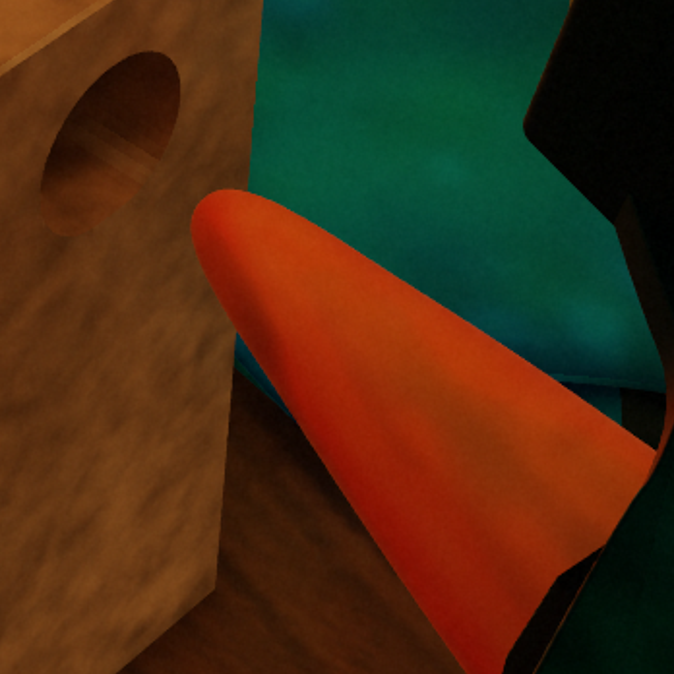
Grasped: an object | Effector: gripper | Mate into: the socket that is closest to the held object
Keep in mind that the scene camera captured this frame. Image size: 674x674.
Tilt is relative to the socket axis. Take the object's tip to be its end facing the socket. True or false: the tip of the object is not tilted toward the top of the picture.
False

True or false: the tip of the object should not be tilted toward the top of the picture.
True

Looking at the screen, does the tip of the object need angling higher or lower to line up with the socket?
Lower

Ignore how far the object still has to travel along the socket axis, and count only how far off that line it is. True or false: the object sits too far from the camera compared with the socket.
True

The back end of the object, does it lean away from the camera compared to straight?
No

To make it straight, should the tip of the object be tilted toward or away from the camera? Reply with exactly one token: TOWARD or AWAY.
TOWARD
